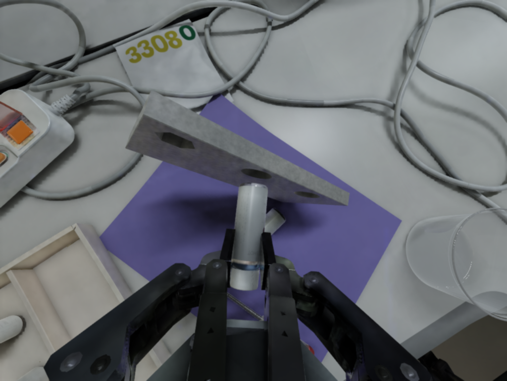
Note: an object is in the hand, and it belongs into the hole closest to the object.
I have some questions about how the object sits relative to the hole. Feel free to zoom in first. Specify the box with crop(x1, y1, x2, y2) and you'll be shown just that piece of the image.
crop(140, 150, 310, 320)
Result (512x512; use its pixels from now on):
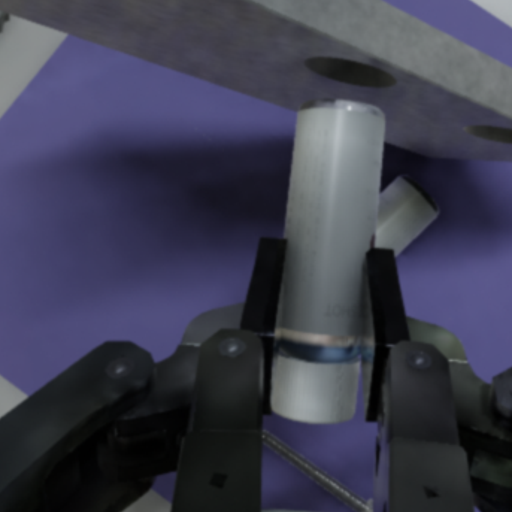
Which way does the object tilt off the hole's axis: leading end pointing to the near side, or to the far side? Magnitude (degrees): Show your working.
If it were straight, the object would be seen about 79° from end-on
It's seen about 78° from end-on
Its tail end leans 79 - 78 = 1° to the near side, so its leading end points to the far side
=> Far side, 1°
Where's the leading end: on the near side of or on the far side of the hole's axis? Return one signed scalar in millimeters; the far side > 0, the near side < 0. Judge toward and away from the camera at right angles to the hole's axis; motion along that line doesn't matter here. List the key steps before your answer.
Leading end at (342, 107), hole at (350, 73)
Gap along the axis ≈ 8.1 mm
Pushed straight in, it lands at (348, 79)
Its miss has a component of 6.4 px to the far side
Scale that way ≈ 0.89 px/mm
Offset = 6.4 / 0.89 = 7.2 mm
=> +7.2
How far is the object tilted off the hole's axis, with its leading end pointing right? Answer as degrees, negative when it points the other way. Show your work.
Leading end at (342, 107)
50 mm back along its center line: (323, 296)
If it were straight, that would be at (301, 292)
The difference has a component of 22.6 px right
At about 3.87 px/mm, that's 22.6 / 3.87 = 5.8 mm
Its tail end leans asin(5.8 / 50) = 7° that way, so its leading end points left
=> -7
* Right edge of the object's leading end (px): (384, 112)
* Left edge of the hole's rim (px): (303, 62)
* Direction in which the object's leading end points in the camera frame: [0.10, -0.98, 0.19]
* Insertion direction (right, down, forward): [0.21, -0.96, 0.16]
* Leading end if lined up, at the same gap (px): (343, 102)
